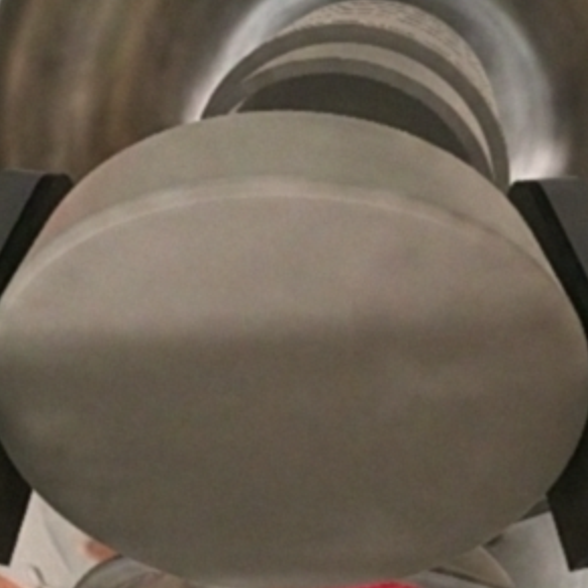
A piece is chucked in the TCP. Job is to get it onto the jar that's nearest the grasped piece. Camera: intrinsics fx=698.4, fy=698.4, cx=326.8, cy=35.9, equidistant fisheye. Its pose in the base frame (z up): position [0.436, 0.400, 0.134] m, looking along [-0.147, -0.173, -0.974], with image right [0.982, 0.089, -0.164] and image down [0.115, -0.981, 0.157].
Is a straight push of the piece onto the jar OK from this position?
No. Swing the piece's back end 13 deg to the left and 3 deg nearer to the camera, pivoting on its leading end. Shift the piece 0.8 mm to the left and 1.7 mm nearer to the camera. Then slide it straight on.

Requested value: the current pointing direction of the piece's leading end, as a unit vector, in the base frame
[-0.20, 0.09, -0.97]

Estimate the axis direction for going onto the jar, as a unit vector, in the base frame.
[0.00, 0.00, -1.00]

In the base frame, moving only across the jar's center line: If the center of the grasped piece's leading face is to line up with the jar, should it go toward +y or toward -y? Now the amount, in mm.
+y, 1.9 mm

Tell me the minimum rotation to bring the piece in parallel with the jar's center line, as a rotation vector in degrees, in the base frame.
[-5, -12, 0]

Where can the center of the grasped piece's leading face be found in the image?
(287, 357)

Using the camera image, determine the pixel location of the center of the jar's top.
(333, 217)

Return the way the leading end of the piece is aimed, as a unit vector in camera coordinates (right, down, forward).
[-0.03, -0.27, 0.96]

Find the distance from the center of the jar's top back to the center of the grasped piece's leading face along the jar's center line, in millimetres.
29.4 mm

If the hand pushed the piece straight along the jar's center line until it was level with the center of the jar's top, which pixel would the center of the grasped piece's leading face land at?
(335, 230)
